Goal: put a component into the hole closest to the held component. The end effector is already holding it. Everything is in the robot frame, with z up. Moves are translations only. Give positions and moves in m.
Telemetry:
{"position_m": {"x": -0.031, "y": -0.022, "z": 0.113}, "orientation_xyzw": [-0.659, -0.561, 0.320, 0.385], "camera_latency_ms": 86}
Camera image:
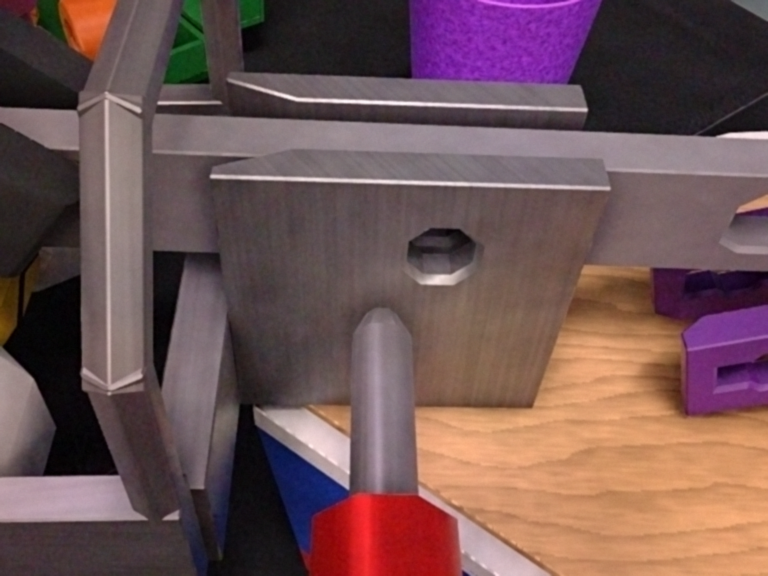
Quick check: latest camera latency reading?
86 ms
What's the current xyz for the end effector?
{"x": -0.031, "y": -0.022, "z": 0.113}
